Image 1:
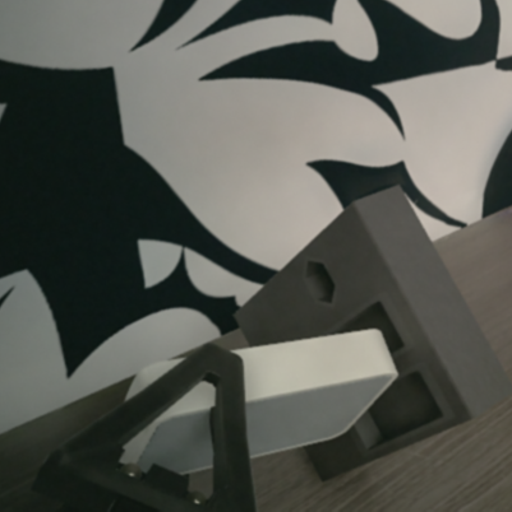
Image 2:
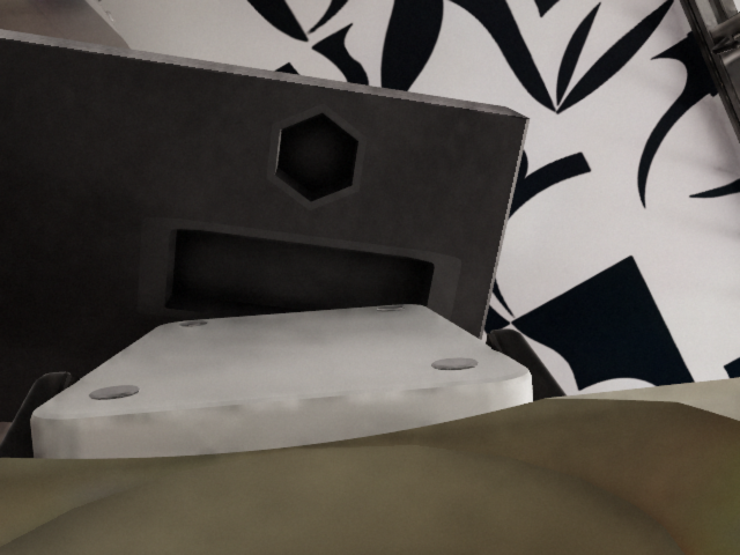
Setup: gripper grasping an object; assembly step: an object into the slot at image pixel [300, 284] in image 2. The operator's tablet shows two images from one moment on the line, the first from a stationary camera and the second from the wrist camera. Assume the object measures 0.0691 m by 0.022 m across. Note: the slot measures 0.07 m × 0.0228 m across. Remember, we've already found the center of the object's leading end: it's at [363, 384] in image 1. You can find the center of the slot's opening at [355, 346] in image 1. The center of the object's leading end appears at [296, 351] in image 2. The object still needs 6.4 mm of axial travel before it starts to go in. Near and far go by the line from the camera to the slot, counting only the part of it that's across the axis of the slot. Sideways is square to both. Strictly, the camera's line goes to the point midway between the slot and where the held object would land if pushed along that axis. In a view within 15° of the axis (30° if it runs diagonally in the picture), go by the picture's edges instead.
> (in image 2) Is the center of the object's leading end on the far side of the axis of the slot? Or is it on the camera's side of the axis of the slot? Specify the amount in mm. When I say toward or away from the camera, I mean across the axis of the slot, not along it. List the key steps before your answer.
Image 2: leading end at [296, 351], slot at [300, 284]
Image 1: leading end at [363, 384], slot at [355, 346]
Let g be the gap along the axis, d the offset away from image 2's camera, and s the offset to the right in image 2
s ≈ 0.6 mm
In image 2 it looks 18.0 mm out along the axis: 0.34 g + 0.94 d = 18.0
In image 1 it looks 4.3 mm out along the axis: 0.85 g - 0.05 d - 0.53 s = 4.3
Solving: g = 6.4 mm, d = 16.8 mm
=> 16.8 mm to the far side
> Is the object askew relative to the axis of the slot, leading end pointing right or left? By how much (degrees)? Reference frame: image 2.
0°
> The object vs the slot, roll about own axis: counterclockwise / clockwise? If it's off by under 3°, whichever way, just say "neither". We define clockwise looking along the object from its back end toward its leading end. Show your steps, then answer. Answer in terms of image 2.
Across its leading end, its midline runs from [178, 361] to [411, 342]
Matched to the slot, that would run from [178, 338] to [410, 365]
So it's rolled about 11° counterclockwise
=> counterclockwise
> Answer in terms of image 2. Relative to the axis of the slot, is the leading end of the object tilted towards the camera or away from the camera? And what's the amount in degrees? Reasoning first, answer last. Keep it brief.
Leading end at [296, 351]
50 mm back along its center line: [295, 392]
If it were straight, that would be at [287, 455]
The difference has a component of 59.1 px towards the camera
At about 4.36 px/mm, that's 59.1 / 4.36 = 13.6 mm
Its back end leans asin(13.6 / 50) = 16° that way, so its leading end points away from the camera
=> 16° away
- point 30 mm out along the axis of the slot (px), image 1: [302, 373]
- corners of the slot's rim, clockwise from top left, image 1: [311, 347], [379, 299], [404, 345], [333, 388]
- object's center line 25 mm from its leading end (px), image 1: [313, 393]
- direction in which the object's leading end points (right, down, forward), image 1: [0.78, -0.06, 0.62]
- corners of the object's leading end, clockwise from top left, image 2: [174, 321], [408, 303], [413, 381], [181, 401]
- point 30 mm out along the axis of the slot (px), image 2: [296, 328]
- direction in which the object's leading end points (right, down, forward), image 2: [-0.09, -0.06, 0.99]
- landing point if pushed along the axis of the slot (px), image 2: [297, 341]
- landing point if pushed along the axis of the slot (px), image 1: [374, 378]
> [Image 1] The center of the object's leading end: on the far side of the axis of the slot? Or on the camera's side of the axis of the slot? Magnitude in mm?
1.8 mm to the camera's side
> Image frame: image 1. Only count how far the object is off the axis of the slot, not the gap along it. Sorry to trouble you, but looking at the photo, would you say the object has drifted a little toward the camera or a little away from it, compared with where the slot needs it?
toward
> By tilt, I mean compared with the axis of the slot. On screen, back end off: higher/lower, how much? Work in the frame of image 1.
Higher, 16°
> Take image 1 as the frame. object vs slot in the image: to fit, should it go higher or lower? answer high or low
high
